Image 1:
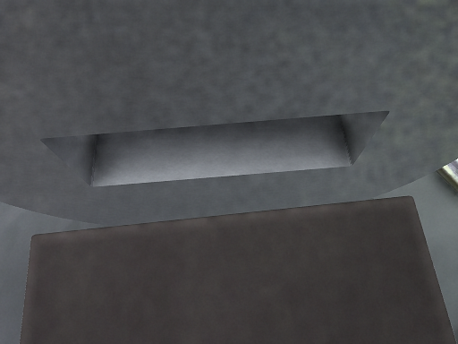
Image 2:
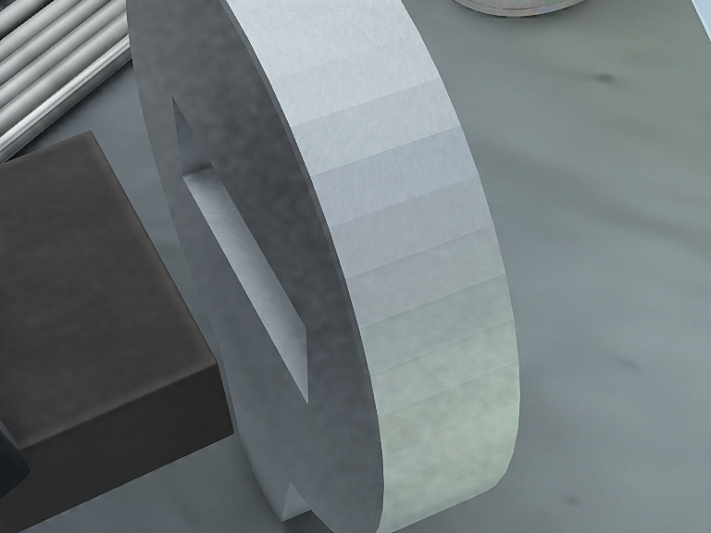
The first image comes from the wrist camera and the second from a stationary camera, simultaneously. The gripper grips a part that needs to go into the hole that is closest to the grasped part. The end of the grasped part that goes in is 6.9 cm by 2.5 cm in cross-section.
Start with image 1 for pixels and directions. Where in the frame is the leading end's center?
[224, 227]
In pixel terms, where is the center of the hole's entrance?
[218, 154]
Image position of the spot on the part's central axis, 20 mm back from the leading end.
[234, 330]
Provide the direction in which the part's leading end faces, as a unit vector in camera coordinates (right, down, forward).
[-0.09, -0.93, 0.35]
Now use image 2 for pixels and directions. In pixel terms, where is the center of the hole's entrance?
[237, 244]
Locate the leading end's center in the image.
[160, 275]
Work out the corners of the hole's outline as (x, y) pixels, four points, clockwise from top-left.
[171, 95], [306, 328], [308, 405], [182, 177]
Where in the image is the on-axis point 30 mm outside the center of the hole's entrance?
[99, 293]
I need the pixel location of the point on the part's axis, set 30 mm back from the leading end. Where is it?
[20, 334]
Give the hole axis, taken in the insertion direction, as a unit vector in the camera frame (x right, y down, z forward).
[0.90, -0.33, 0.29]
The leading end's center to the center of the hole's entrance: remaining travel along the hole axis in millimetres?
17.1 mm
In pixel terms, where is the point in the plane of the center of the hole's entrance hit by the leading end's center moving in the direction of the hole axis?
[238, 248]
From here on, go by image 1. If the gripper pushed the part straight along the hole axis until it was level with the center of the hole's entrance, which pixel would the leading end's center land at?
[220, 155]
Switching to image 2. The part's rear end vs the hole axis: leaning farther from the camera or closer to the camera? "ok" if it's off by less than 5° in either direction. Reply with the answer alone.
ok
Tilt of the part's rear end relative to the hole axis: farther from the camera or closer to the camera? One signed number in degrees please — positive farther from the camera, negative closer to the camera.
2
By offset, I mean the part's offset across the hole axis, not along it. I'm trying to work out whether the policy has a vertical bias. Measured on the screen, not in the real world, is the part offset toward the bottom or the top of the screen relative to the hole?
Bottom
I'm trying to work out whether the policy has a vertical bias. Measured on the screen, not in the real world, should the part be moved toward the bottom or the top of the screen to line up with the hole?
Top
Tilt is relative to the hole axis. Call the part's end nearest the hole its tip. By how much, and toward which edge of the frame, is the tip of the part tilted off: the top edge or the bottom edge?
3° toward the top edge
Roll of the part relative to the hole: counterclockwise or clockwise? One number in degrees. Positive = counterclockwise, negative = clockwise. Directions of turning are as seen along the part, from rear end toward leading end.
1
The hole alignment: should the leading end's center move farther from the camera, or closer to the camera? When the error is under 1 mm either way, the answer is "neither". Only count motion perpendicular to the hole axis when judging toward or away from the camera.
neither
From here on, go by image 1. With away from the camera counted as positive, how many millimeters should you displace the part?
-0.8 mm
